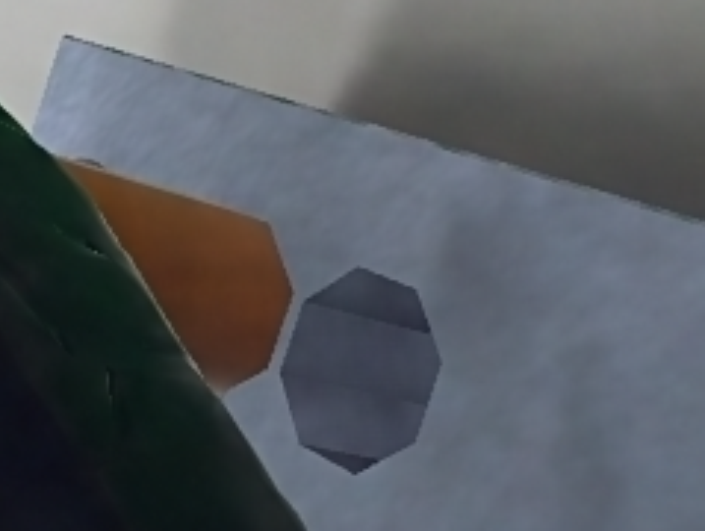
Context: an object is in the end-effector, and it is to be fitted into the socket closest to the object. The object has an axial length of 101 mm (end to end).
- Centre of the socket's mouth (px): (356, 368)
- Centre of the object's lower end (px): (213, 299)
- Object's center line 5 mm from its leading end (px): (173, 290)
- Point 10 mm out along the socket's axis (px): (281, 350)
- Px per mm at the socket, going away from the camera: 8.4
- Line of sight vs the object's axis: 39°
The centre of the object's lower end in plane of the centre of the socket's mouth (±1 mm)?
No
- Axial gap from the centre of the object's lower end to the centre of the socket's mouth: 25.1 mm
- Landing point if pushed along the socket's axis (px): (414, 350)
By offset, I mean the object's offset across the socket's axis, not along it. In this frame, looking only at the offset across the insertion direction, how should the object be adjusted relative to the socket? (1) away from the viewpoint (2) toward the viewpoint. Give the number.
1
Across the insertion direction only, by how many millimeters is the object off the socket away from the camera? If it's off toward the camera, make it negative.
-6.1 mm
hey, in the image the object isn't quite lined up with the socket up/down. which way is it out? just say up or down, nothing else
up
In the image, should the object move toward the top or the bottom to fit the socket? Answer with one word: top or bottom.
bottom
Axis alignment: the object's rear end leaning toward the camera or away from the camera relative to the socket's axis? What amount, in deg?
Toward, 8°
